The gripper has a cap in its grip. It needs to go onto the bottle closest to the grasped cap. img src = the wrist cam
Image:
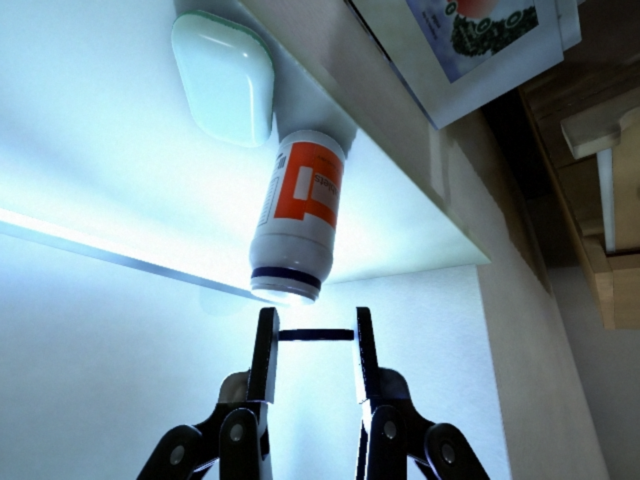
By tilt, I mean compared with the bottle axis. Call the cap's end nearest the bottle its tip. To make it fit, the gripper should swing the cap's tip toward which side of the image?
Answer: Right

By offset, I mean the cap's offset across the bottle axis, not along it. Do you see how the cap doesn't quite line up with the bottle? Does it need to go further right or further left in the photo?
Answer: It needs to go further left.

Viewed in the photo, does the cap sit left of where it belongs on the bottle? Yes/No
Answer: No
